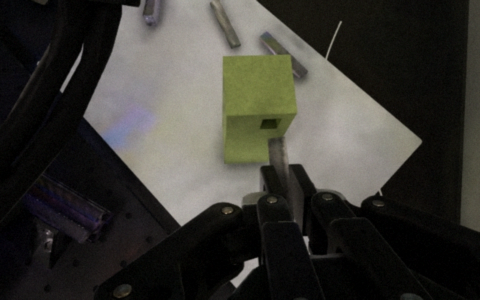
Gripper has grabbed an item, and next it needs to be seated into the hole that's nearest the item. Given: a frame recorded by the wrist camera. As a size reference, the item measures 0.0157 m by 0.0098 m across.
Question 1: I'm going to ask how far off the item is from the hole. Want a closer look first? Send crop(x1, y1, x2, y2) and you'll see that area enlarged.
crop(220, 110, 320, 210)
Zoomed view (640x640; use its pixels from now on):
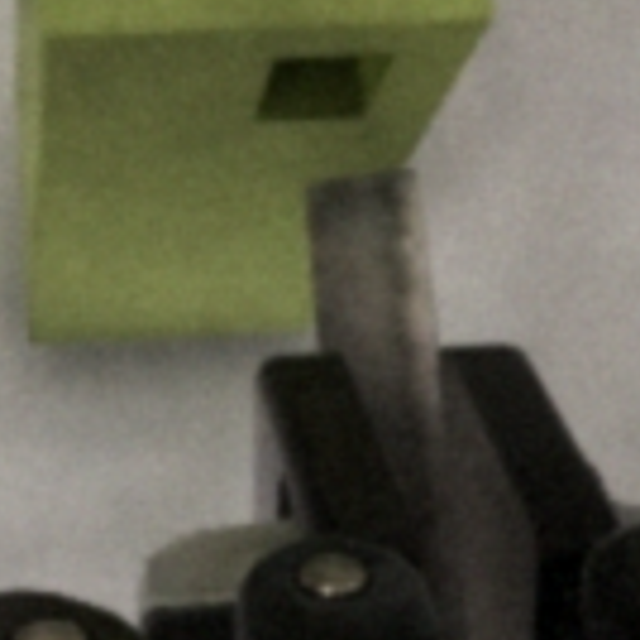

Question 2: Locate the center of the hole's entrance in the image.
(322, 89)

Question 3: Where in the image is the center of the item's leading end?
(366, 202)

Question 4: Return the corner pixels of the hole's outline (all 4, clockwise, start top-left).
(274, 57), (397, 52), (364, 118), (252, 123)

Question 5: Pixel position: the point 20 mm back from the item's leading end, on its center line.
(388, 417)

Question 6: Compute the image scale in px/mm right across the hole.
11.1

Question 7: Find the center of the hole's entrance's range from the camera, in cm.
18.2 cm

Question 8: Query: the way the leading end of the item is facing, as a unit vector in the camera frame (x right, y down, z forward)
[-0.05, -0.93, 0.35]

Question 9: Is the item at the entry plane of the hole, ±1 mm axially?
No

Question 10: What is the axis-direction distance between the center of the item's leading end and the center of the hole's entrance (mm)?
10 mm

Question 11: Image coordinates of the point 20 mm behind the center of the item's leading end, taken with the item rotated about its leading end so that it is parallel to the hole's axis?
(389, 421)

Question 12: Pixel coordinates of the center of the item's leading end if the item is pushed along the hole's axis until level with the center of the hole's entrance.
(356, 97)

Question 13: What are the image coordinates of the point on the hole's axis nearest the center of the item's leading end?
(332, 195)

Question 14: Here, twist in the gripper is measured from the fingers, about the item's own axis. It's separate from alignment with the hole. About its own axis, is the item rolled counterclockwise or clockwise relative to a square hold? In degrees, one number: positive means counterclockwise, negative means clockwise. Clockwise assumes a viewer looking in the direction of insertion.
13

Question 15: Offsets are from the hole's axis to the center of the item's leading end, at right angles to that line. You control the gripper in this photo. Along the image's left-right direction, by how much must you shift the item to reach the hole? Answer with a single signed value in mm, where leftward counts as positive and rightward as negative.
+3 mm

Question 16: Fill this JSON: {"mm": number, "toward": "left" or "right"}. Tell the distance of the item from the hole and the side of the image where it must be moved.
{"mm": 3, "toward": "left"}

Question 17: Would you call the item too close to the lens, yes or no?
No

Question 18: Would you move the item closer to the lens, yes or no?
Yes

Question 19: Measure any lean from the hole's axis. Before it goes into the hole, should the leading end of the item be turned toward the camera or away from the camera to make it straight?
toward

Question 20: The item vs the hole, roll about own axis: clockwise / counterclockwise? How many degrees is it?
Counterclockwise, 15°

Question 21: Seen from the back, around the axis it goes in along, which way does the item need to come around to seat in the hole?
Clockwise

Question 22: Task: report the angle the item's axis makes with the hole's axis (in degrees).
5°
